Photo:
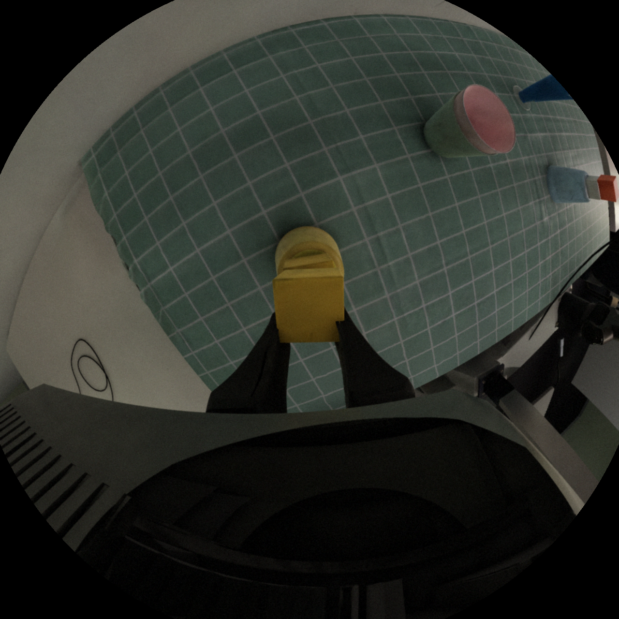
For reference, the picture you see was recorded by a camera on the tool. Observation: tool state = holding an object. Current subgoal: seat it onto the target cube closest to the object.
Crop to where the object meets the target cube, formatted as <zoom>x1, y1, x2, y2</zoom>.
<zoom>260, 250, 360, 350</zoom>
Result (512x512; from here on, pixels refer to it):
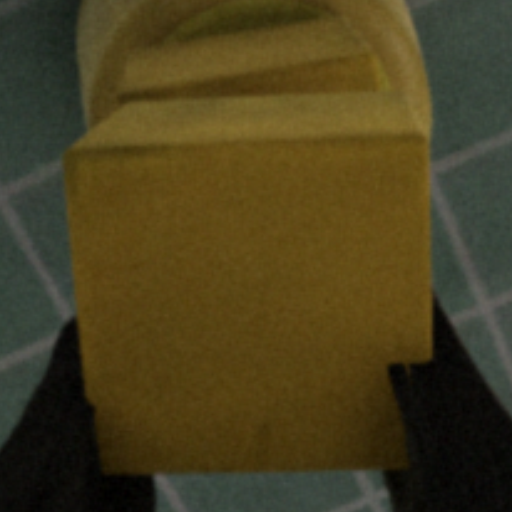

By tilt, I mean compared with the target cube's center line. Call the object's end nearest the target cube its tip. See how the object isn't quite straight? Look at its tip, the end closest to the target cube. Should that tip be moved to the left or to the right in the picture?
Left

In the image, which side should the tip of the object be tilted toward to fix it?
Left

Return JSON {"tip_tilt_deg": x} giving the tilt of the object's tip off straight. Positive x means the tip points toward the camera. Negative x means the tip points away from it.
{"tip_tilt_deg": -6}

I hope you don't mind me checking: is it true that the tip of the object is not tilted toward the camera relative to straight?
Yes

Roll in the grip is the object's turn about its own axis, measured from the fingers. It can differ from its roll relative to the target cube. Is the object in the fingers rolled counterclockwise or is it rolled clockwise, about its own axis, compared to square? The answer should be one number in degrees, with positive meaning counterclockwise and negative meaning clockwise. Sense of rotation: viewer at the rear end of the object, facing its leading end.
-5

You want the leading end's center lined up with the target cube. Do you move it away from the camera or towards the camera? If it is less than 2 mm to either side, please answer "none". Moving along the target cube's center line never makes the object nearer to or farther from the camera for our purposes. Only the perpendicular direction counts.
none

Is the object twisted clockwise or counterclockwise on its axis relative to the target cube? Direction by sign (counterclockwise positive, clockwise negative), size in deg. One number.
-6

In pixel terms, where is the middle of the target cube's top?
[266, 195]

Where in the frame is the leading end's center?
[270, 230]

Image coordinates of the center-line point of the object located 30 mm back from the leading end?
[255, 301]

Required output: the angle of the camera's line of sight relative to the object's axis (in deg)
14°

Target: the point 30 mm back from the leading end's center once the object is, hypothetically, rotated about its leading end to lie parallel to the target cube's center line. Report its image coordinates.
[287, 326]

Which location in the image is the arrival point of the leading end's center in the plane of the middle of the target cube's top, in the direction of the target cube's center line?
[265, 199]

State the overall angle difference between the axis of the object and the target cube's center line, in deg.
8°
